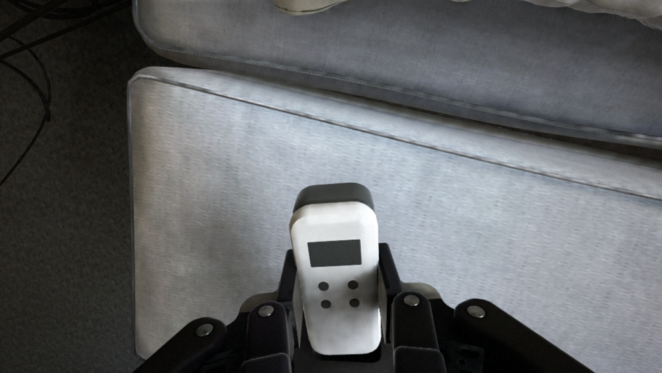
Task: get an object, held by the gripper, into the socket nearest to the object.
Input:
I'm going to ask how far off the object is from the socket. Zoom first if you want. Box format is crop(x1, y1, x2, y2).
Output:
crop(230, 113, 490, 373)
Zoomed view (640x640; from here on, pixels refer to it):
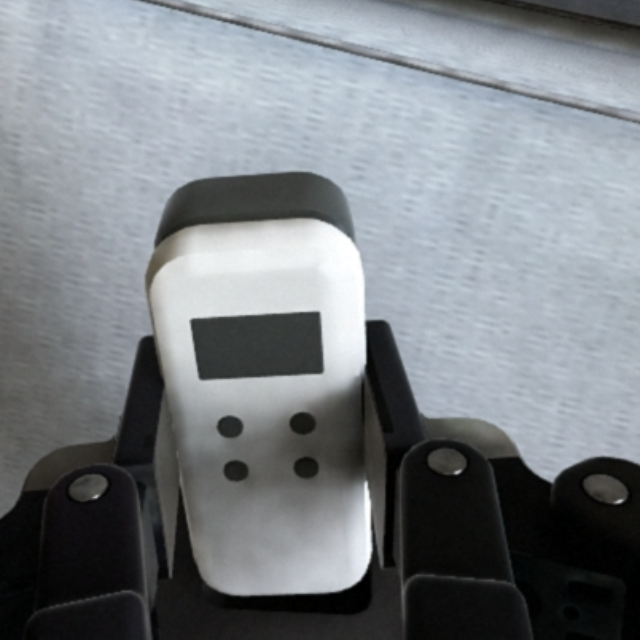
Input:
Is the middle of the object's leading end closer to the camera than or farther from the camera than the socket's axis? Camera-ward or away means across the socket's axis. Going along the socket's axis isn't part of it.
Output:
Closer
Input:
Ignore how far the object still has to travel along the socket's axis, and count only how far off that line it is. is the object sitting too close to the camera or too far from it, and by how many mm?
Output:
too close to the camera, 3.0 mm
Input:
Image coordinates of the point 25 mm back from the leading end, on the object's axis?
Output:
[275, 453]
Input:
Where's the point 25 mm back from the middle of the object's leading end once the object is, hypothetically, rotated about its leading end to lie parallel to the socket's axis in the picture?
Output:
[276, 462]
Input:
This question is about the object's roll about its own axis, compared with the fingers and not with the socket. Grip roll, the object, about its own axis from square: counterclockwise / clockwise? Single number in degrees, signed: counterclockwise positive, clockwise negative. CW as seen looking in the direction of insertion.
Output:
-3
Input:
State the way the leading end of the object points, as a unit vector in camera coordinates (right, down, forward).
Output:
[0.09, 0.89, 0.44]
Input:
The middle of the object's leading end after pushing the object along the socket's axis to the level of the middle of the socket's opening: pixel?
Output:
[286, 560]
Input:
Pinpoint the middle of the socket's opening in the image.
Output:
[288, 546]
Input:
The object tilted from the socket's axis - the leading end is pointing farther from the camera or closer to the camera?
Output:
Closer
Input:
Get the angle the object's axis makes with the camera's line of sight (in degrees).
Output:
38
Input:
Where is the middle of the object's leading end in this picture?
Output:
[284, 542]
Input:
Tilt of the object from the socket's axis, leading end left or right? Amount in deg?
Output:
0°
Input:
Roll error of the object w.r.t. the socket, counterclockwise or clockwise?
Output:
Counterclockwise
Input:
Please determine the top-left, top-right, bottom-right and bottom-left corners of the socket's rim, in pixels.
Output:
[217, 488], [368, 492], [373, 616], [198, 607]
